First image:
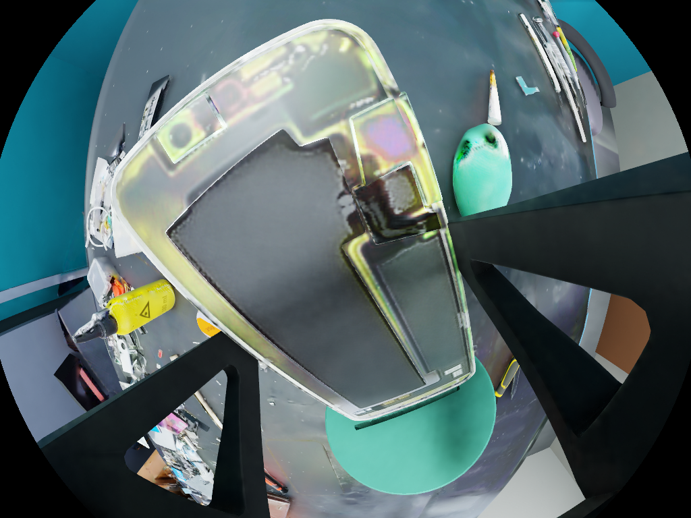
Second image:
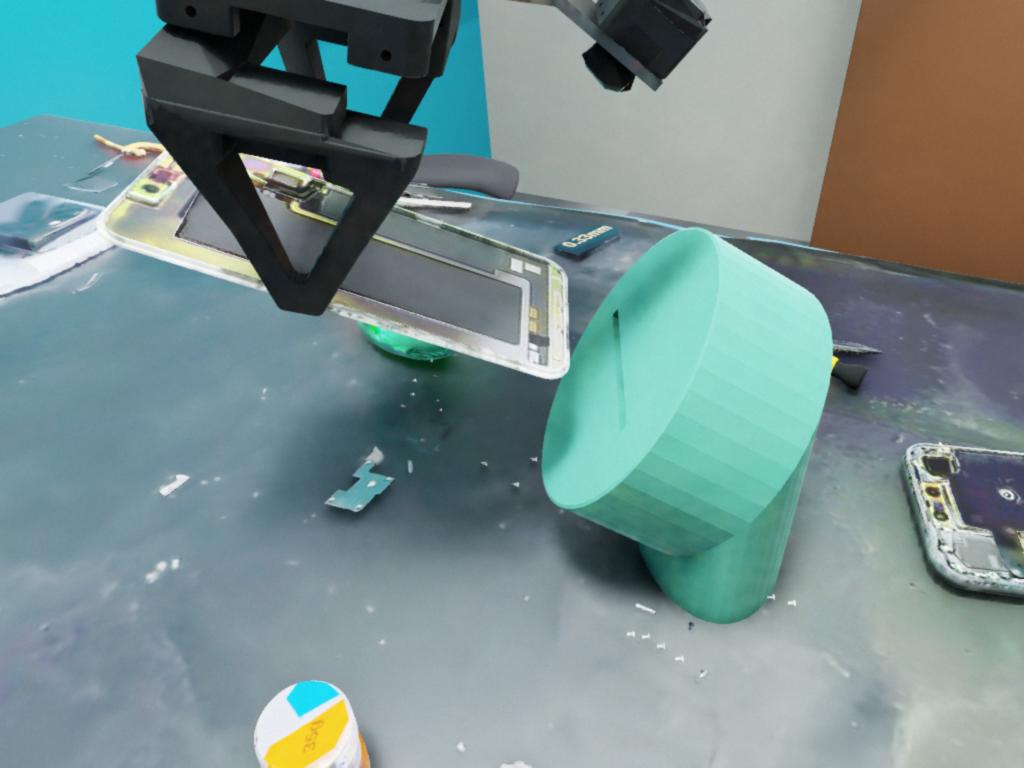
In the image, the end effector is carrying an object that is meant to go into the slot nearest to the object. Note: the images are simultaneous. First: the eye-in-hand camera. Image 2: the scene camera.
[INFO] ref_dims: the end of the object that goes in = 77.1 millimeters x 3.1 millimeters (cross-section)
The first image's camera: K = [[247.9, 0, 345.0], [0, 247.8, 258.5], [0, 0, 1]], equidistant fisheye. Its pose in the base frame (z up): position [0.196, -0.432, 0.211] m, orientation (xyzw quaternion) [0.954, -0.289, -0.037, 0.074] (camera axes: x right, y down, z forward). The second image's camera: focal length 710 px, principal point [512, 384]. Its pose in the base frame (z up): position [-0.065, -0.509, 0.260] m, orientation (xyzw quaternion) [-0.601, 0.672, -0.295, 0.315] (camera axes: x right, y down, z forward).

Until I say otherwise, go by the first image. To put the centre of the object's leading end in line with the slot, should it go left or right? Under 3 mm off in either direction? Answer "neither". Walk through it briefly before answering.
Leading end at [415, 402], slot at [406, 410]
Gap along the axis ≈ 24.8 mm
Pushed straight in, it lands at [419, 408]
Its miss has a component of 13.1 px right
Scale that way ≈ 1.47 px/mm
Offset = 13.1 / 1.47 = 8.9 mm
So: left
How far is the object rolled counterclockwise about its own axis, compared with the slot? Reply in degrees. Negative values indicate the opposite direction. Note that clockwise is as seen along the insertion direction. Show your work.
Across its leading end, its midline runs from [367, 418] to [463, 381]
Matched to the slot, that would run from [368, 420] to [462, 379]
So it's rolled about 2° clockwise
So: -2
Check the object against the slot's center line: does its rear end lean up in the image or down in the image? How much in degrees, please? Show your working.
Leading end at [415, 402]
50 mm back along its center line: [390, 370]
If it were straight, that would be at [400, 382]
The difference has a component of 14.0 px up in the image
At about 2.18 px/mm, that's 14.0 / 2.18 = 6.4 mm
Its rear end leans asin(6.4 / 50) = 7° that way, so its leading end points down in the image
So: up, 7 degrees
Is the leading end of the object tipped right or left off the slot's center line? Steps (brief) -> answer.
Leading end at [415, 402]
50 mm back along its center line: [390, 370]
If it were straight, that would be at [400, 382]
The difference has a component of 9.0 px left
At about 2.35 px/mm, that's 9.0 / 2.35 = 3.8 mm
Its rear end leans asin(3.8 / 50) = 4° that way, so its leading end points right
So: right
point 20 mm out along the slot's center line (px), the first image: [401, 405]
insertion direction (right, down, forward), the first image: [0.36, 0.66, 0.65]
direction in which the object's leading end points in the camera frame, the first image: [0.43, 0.73, 0.54]
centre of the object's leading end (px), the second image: [569, 321]
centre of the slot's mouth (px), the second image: [618, 364]
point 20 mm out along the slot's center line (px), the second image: [576, 342]
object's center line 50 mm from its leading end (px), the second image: [450, 280]
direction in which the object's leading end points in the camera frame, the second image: [0.93, 0.30, 0.20]
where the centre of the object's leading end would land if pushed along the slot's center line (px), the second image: [621, 348]
